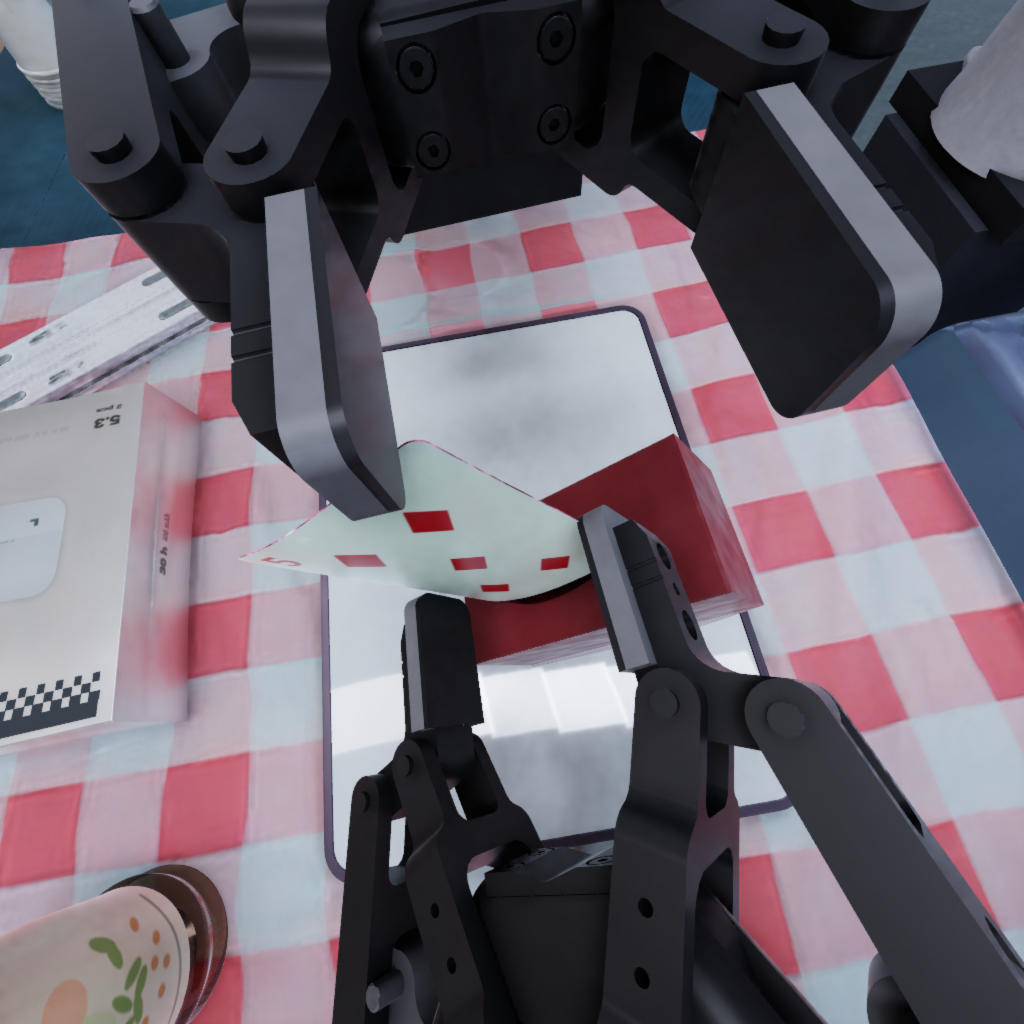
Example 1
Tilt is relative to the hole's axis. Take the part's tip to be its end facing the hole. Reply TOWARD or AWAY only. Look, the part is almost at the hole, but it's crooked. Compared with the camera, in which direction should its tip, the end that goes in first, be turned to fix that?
TOWARD
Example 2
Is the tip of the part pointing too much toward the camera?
No
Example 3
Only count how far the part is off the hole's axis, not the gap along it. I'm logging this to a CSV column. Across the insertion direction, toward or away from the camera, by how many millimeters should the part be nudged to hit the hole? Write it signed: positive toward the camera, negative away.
-3
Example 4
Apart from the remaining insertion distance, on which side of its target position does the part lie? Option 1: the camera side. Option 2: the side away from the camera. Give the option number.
1
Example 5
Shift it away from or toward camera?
Away
